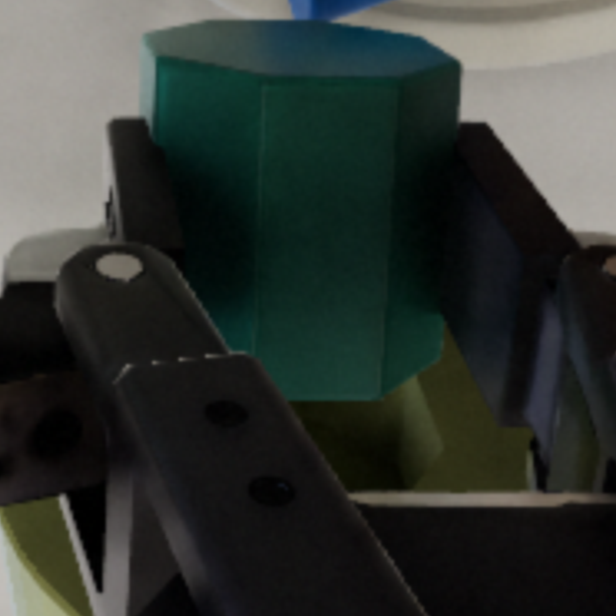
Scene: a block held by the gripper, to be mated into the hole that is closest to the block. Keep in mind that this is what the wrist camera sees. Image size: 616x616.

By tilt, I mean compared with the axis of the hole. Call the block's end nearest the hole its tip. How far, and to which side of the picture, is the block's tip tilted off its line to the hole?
2° to the left
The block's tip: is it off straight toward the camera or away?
Toward, by 22°.
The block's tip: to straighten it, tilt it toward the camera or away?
Away, by 22°.
